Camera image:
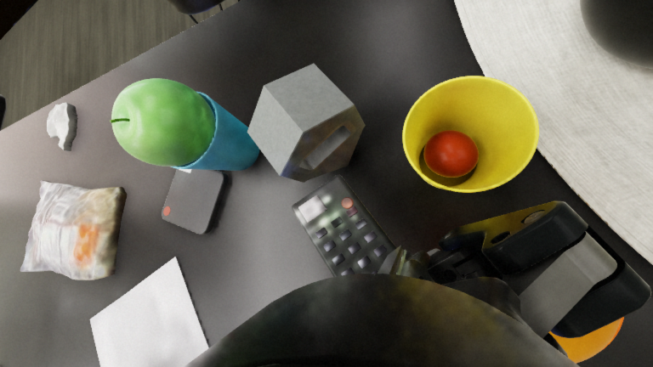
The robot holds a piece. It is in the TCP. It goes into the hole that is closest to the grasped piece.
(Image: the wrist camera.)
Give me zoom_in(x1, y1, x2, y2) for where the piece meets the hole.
zoom_in(210, 100, 410, 300)
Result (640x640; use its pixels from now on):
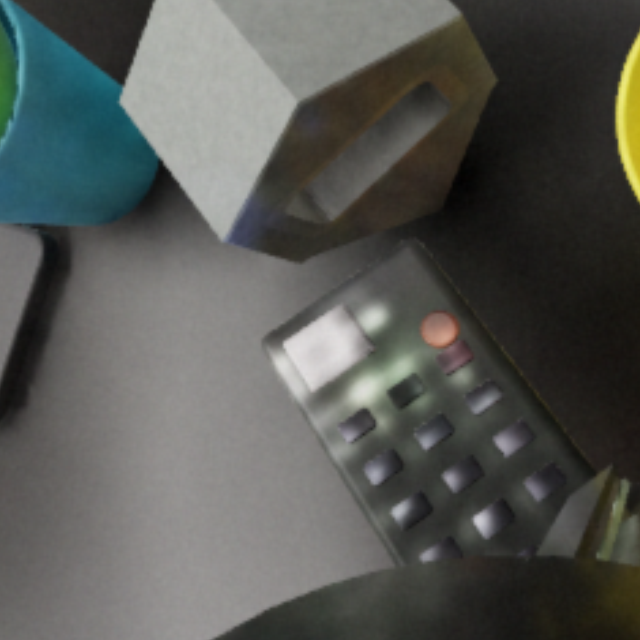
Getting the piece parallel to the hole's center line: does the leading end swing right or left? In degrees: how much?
left, 3°
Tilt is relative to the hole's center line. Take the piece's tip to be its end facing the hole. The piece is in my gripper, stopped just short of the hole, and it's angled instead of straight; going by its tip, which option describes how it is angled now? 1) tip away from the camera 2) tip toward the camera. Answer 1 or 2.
1
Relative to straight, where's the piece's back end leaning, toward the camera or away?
It's leaning toward the camera.
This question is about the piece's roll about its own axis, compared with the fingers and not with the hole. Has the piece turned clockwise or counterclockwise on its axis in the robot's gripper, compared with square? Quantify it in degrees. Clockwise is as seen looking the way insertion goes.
clockwise, 9°
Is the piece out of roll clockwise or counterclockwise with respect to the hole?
clockwise
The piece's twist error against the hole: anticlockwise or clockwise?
The twist error is clockwise.
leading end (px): x=345, y=297
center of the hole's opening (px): x=370, y=157
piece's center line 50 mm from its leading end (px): x=465, y=471
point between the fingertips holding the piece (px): x=558, y=600
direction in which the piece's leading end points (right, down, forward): [-0.54, -0.74, 0.40]
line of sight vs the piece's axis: 67°
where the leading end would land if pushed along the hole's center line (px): x=286, y=222
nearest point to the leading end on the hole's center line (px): x=432, y=229
